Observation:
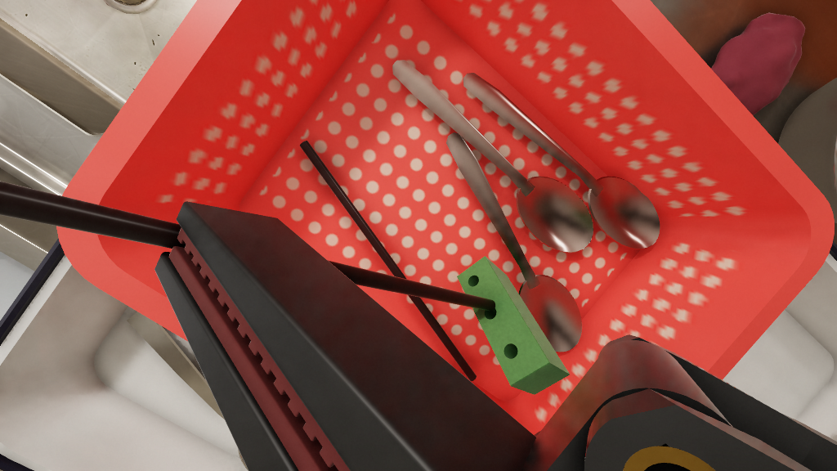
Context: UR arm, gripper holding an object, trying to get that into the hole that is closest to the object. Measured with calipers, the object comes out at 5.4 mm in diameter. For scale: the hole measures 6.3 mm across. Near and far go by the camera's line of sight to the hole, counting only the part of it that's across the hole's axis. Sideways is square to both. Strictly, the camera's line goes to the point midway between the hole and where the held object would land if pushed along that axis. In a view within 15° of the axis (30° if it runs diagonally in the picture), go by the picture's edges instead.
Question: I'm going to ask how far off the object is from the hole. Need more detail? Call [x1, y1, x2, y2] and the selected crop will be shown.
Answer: [440, 270, 540, 370]
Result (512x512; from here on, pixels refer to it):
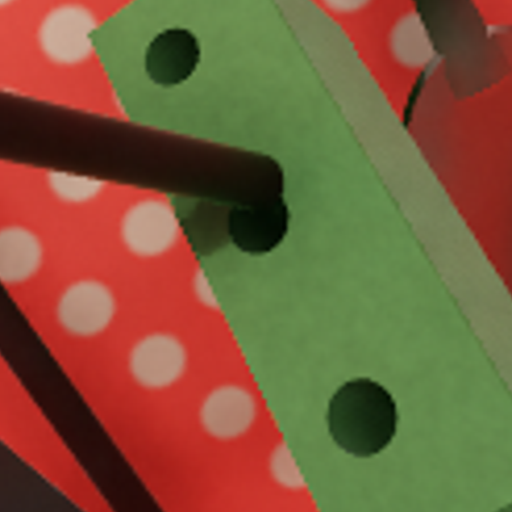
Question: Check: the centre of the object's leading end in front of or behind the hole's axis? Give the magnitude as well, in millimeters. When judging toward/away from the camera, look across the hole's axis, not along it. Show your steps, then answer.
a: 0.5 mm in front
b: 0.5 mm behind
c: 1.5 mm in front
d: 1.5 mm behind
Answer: Leading end at (260, 182), hole at (258, 220)
Gap along the axis ≈ 0.7 mm
Pushed straight in, it lands at (263, 184)
Its miss has a component of 14.3 px away from the viewer
Scale that way ≈ 9.52 px/mm
Offset = 14.3 / 9.52 = 1.5 mm
Final answer: d
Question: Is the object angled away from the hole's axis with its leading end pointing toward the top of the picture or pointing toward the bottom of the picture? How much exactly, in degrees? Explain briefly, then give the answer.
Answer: Leading end at (260, 182)
30 mm back along its center line: (65, 139)
If it were straight, that would be at (95, 68)
The difference has a component of 75.8 px toward the bottom of the picture
At about 12.29 px/mm, that's 75.8 / 12.29 = 6.2 mm
Its tail end leans asin(6.2 / 30) = 12° that way, so its leading end points toward the top of the picture
Final answer: 12° up
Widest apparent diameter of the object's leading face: 59 px
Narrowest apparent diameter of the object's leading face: 50 px
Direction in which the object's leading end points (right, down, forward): [0.68, 0.26, 0.68]
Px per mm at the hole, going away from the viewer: 9.6
